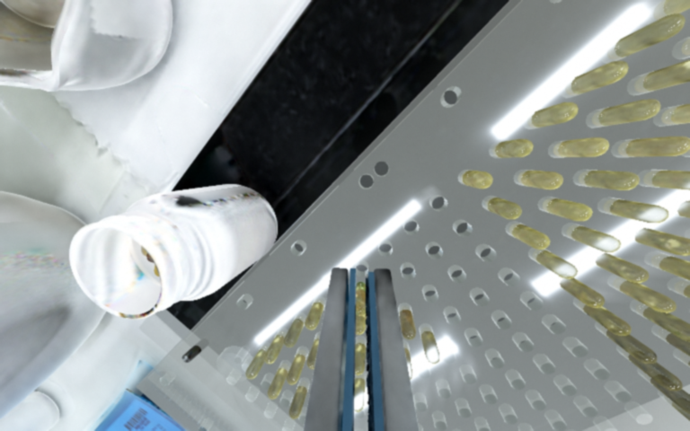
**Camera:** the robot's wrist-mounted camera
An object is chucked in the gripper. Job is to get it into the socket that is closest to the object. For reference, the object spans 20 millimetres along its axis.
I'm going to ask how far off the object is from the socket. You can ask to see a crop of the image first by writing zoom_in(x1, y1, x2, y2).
zoom_in(320, 220, 420, 320)
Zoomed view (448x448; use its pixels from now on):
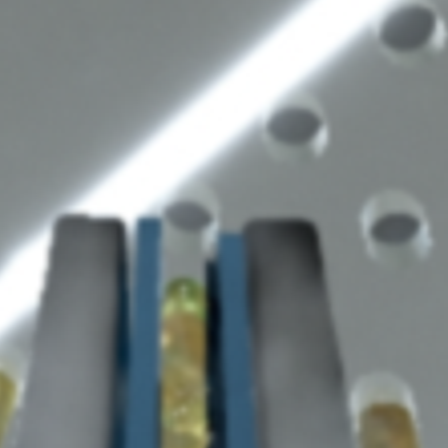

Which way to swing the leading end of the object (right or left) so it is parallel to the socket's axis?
right

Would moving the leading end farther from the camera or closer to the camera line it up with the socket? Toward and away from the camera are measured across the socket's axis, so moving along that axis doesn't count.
closer

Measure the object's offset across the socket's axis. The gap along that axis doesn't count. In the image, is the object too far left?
No

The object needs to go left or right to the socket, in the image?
Left

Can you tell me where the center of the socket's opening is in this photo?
[185, 228]

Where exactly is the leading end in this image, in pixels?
[183, 292]

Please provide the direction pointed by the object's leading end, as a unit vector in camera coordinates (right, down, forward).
[0.06, -0.24, 0.97]

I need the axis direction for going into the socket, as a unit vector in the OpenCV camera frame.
[0.14, -0.23, 0.96]

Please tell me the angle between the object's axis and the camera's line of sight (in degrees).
30 deg

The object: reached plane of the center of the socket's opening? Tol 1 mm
no

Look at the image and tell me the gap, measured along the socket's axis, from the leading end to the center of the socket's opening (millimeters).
5.4 mm

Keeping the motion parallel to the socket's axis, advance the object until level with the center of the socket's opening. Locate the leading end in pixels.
[187, 265]

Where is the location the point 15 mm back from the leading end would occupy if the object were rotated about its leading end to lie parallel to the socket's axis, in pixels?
[169, 381]
